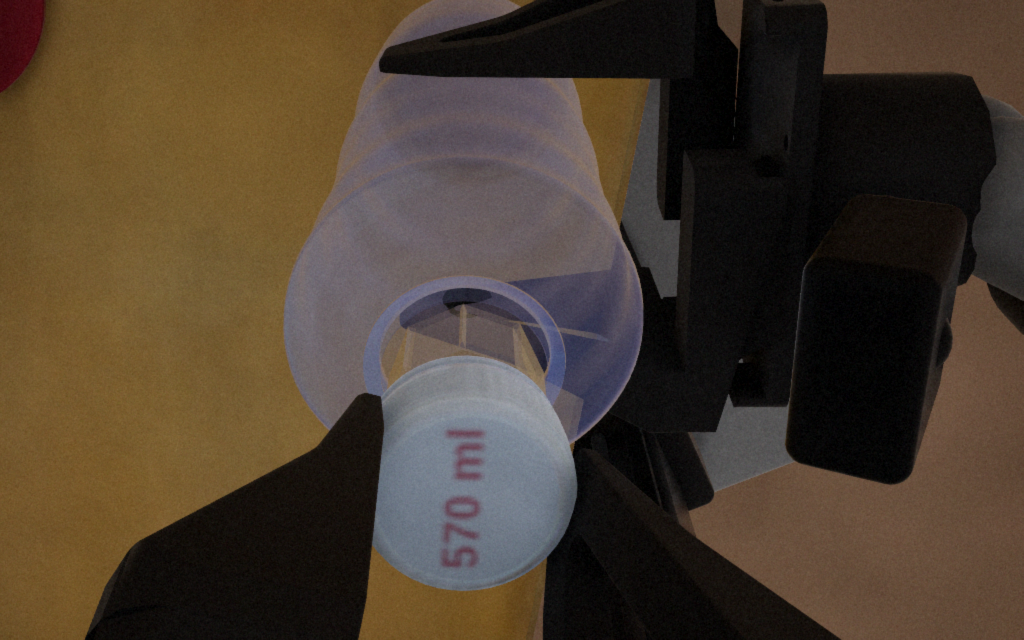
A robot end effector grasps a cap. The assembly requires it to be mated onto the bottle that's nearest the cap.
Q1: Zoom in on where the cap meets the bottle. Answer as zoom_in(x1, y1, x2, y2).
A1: zoom_in(300, 300, 620, 620)
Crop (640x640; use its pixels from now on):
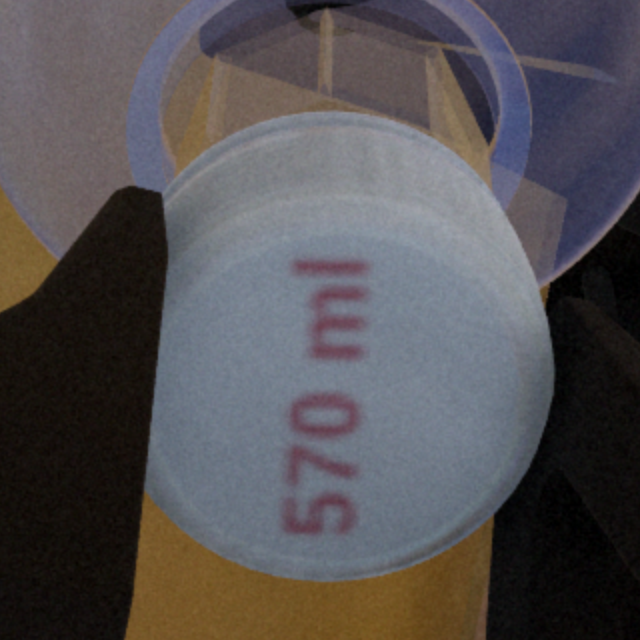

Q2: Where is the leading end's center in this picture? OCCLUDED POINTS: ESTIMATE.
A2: (326, 289)

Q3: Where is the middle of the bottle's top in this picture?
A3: (330, 231)

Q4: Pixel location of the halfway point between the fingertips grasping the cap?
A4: (337, 307)

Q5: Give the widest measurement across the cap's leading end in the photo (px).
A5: 392

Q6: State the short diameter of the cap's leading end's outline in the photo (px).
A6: 350

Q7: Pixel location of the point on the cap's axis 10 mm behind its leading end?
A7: (331, 347)

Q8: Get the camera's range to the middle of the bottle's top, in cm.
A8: 18.0 cm

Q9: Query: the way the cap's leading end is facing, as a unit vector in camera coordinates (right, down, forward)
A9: [-0.08, -0.34, 0.94]

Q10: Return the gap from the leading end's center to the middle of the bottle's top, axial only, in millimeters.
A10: 6.2

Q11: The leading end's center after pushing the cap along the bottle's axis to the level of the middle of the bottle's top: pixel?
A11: (326, 249)

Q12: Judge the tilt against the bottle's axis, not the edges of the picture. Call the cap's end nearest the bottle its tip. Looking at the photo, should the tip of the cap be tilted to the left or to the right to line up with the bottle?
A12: To the right.

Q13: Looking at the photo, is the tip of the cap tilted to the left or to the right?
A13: To the left.

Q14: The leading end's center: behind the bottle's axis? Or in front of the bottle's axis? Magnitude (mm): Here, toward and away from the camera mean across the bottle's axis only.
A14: 1.8 mm behind

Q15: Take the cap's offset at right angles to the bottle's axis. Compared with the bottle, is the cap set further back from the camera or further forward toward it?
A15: Further back

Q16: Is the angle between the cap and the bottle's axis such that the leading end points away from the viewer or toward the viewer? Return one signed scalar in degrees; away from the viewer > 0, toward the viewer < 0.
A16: +6

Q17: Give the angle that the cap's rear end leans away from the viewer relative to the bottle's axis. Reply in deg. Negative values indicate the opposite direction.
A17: -6

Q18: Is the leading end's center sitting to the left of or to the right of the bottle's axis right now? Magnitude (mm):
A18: 0.3 mm left
